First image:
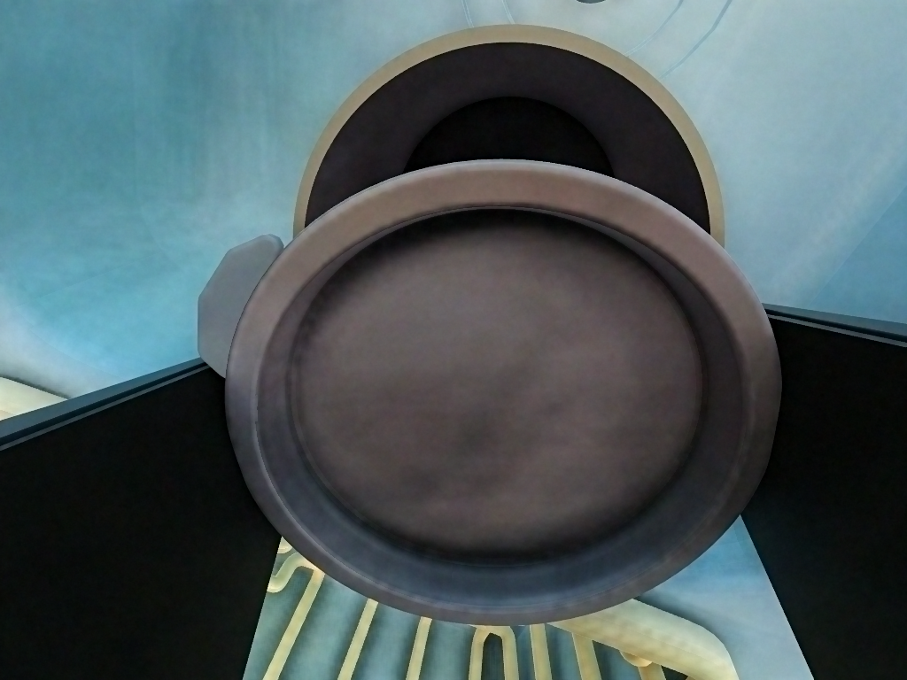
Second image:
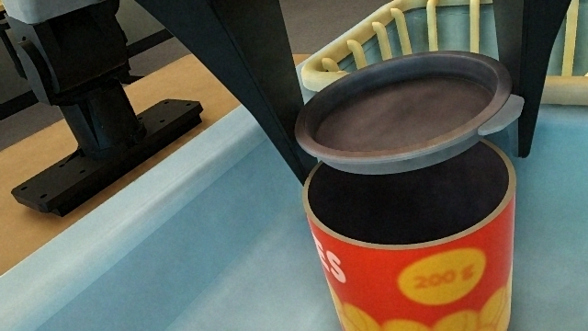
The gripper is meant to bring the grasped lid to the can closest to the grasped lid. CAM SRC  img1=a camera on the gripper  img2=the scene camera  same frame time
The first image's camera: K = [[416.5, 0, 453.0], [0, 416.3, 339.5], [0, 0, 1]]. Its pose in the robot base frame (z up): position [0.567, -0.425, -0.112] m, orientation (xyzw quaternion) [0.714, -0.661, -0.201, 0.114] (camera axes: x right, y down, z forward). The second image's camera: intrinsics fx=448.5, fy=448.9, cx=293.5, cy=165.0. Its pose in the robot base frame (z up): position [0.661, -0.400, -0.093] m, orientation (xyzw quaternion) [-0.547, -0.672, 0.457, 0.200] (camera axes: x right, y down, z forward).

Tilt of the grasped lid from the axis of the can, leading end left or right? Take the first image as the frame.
Left
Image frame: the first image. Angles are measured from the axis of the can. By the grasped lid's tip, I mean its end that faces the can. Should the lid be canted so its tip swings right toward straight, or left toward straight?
Right
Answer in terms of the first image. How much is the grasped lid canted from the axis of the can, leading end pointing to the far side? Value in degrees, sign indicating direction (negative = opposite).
3
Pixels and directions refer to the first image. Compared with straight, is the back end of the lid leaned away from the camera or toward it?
Toward the camera
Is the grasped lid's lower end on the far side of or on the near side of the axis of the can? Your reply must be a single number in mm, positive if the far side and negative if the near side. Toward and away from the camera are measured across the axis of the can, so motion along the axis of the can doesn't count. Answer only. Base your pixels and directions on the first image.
16
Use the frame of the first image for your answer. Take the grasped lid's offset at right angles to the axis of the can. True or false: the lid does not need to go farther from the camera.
True
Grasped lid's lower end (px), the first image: x=489, y=415
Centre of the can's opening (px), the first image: x=493, y=281
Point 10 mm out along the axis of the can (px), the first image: x=489, y=304
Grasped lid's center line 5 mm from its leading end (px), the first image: x=491, y=436
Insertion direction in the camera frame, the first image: [0.14, -0.43, 0.89]
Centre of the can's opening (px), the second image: x=402, y=178
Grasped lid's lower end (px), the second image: x=400, y=120
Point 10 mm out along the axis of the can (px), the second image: x=398, y=150
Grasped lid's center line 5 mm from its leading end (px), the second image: x=397, y=106
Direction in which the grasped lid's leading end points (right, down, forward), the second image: [0.32, 0.80, 0.50]
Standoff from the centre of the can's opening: 11 mm
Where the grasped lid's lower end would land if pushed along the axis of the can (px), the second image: x=404, y=150
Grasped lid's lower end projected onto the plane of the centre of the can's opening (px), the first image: x=493, y=375
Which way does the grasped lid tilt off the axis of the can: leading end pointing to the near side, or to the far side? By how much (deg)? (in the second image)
Far side, 2°
